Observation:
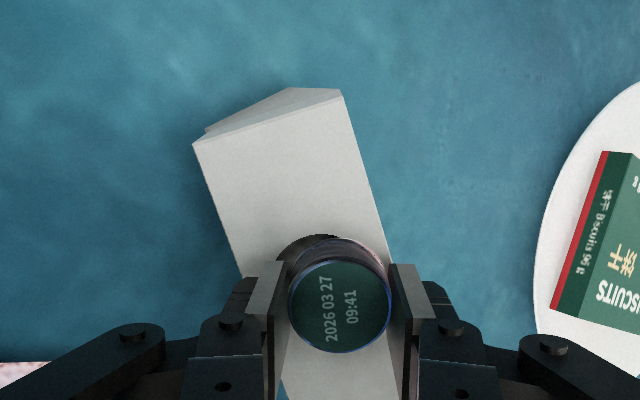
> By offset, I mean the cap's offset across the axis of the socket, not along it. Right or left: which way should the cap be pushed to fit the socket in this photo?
It should be pushed to the left.
